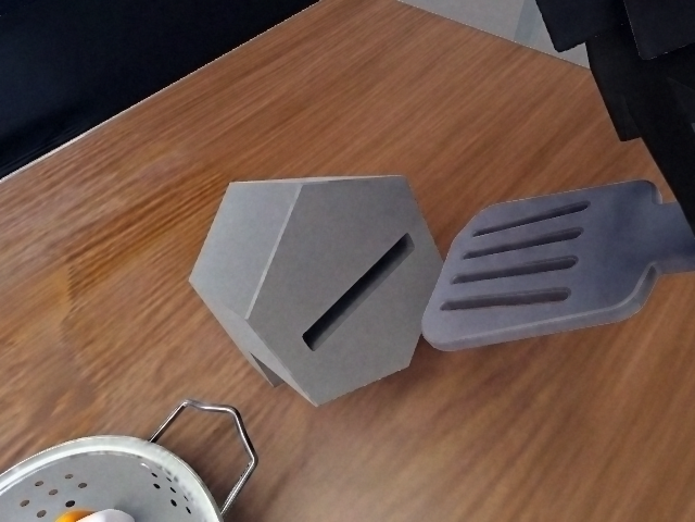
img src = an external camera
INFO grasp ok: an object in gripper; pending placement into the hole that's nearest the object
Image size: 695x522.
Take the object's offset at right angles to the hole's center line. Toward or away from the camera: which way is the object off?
Away from the camera
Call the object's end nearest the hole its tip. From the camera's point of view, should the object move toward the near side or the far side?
Toward the near side.
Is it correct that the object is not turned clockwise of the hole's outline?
Yes
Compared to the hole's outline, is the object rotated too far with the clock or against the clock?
against
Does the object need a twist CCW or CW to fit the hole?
It needs an 8° twist CW.
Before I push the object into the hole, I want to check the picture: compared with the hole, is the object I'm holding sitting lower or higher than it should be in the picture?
higher
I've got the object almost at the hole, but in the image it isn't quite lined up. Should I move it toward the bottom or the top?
bottom
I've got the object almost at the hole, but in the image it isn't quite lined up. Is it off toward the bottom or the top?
top
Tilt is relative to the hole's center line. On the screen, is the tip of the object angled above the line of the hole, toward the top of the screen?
No
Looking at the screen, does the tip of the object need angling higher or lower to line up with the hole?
Higher
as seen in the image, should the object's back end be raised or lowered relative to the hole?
it should be lowered.
